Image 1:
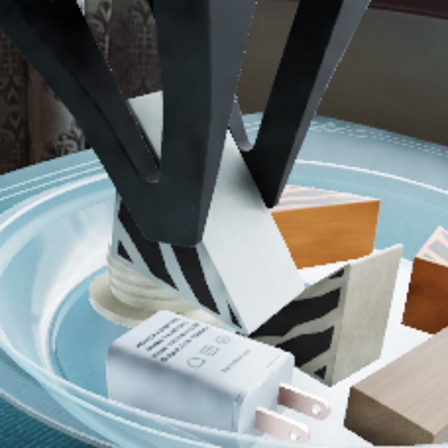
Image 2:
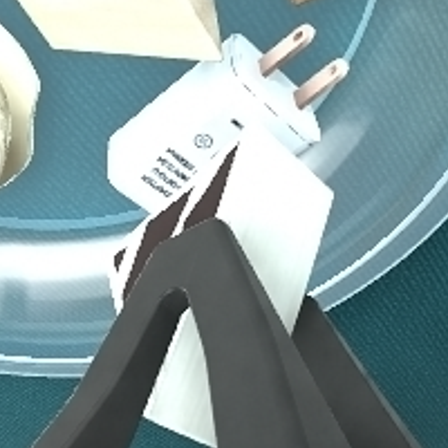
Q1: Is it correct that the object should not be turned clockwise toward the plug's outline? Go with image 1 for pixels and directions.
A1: Yes
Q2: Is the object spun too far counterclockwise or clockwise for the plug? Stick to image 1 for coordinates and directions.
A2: Clockwise
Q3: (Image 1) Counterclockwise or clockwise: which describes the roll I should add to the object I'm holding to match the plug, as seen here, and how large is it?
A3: Counterclockwise, 3°.
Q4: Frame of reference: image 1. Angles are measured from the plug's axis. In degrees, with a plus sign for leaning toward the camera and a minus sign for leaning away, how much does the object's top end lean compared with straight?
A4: +10°
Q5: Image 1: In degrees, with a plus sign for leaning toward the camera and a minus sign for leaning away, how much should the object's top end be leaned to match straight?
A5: -10°
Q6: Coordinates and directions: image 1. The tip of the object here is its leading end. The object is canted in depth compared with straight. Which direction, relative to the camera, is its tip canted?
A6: Away from the camera
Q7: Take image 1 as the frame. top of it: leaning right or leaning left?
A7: right
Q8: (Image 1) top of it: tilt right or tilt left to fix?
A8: left
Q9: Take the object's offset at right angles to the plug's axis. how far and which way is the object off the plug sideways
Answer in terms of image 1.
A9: 1.7 mm right
